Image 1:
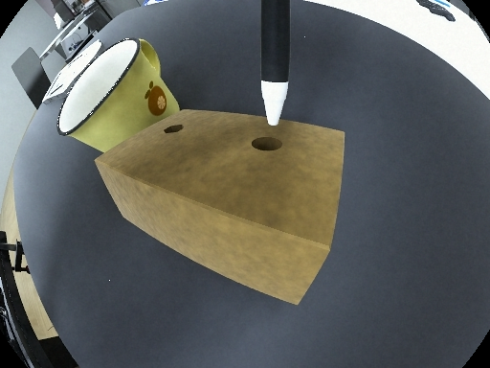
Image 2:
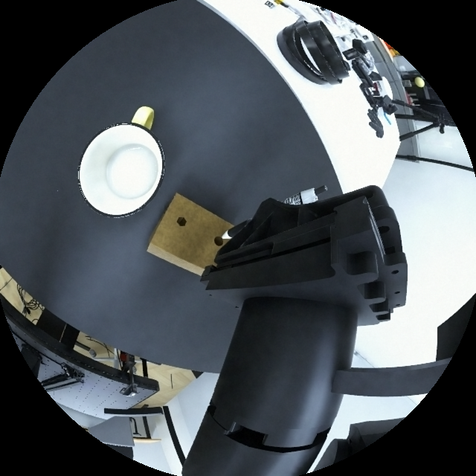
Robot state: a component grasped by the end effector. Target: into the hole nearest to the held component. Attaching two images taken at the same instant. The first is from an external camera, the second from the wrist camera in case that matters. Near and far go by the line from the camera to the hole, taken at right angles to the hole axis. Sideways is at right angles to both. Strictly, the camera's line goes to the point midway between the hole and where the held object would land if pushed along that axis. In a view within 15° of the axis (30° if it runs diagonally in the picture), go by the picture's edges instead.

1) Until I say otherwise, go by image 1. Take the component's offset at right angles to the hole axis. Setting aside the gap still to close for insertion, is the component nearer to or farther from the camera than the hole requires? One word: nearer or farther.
farther
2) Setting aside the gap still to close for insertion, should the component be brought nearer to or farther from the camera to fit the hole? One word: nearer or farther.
nearer
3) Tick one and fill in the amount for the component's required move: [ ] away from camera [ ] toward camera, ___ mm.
Toward camera, 3 mm
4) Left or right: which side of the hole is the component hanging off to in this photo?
right
